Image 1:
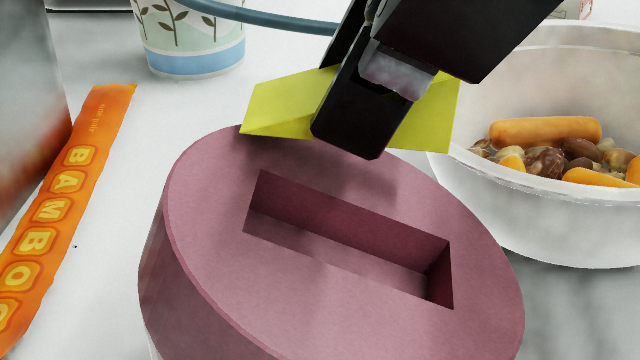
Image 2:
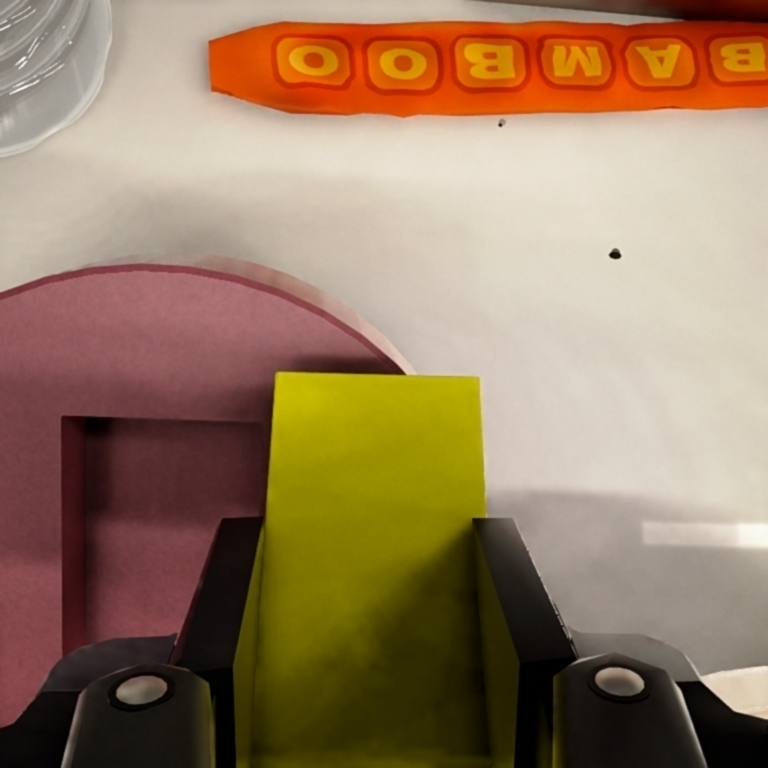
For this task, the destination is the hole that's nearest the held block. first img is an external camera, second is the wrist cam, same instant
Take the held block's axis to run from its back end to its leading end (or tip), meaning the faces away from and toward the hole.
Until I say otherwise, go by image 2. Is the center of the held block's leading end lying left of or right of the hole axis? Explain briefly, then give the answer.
Leading end at (372, 585), hole at (159, 604)
Gap along the axis ≈ 16.9 mm
Pushed straight in, it lands at (366, 541)
Its miss has a component of 195.3 px right
Scale that way ≈ 6.26 px/mm
Offset = 195.3 / 6.26 = 31.2 mm
So: right
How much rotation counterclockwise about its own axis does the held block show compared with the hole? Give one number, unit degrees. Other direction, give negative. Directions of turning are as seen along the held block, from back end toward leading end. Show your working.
Across its leading end, its midline runs from (267, 583) to (476, 588)
Matched to the hole, that would run from (267, 582) to (476, 589)
So it's rolled about 1° counterclockwise
So: 1
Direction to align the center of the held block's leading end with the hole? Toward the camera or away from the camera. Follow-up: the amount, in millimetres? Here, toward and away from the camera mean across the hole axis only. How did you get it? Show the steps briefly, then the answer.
Image 2: leading end at (372, 585), hole at (159, 604)
Image 1: leading end at (346, 118), hole at (353, 236)
Let g be the gap along the axis, d the offset away from image 2's camera, and s the offset to the right in image 2
s ≈ 31.2 mm
In image 2 it looks -11.9 mm out along the axis: 0.45 g + 0.87 d - 0.2 s = -11.9
In image 1 it looks 30.7 mm out along the axis: 0.81 g + 0.07 d + 0.58 s = 30.7
Solving: g = 16.9 mm, d = -15.2 mm
So: away, 15.2 mm
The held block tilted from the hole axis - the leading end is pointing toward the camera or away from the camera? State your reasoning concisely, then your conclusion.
If it were straight, the held block would be seen about 24° from end-on
It's seen about 7° from end-on
Its back end leans 24 - 7 = 17° toward the camera, so its leading end points away from the camera
So: away
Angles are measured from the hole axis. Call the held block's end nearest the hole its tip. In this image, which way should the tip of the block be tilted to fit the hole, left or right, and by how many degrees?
Left, 3 degrees
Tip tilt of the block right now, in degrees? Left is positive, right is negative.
-3°
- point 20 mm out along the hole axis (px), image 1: (381, 183)
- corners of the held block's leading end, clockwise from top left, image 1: (255, 85), (444, 103), (448, 154), (238, 133)
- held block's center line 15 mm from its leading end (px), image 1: (350, 74)
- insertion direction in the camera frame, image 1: [-0.36, 0.76, 0.55]
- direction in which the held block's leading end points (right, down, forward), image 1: [-0.06, 0.82, 0.58]
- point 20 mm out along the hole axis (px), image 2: (134, 667)
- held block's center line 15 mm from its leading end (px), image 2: (377, 599)
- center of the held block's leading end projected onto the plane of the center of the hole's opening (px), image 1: (325, 160)
